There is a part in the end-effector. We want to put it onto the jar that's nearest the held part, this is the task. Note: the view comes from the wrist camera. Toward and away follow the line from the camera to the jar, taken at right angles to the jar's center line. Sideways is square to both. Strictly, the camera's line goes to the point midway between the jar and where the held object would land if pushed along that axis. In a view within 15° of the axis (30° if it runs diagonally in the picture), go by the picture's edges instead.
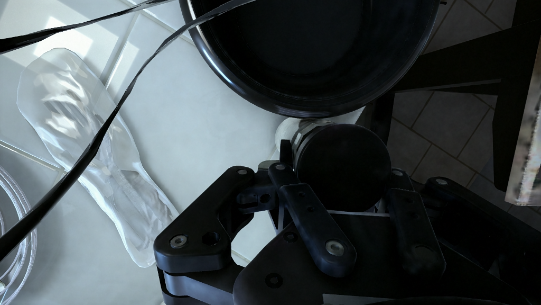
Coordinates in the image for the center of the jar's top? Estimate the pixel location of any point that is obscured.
x=325, y=154
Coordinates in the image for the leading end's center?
x=338, y=167
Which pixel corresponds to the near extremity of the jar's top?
x=298, y=137
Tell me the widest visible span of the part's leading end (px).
90 px
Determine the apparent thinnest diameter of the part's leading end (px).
85 px
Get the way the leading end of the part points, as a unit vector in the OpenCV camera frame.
[0.00, -0.16, 0.99]
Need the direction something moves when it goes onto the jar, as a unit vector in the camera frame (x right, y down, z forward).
[-0.10, -0.18, 0.98]
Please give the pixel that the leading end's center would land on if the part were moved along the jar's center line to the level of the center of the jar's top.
x=323, y=157
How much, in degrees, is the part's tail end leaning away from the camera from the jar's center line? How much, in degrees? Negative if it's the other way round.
-5
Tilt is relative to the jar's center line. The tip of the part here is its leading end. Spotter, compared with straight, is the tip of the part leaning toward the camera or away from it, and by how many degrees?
Away from the camera, 5°
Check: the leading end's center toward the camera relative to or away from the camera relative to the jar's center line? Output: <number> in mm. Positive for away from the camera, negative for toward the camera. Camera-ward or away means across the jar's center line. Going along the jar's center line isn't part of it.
-0.1
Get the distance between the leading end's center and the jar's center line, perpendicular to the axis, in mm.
2.3 mm
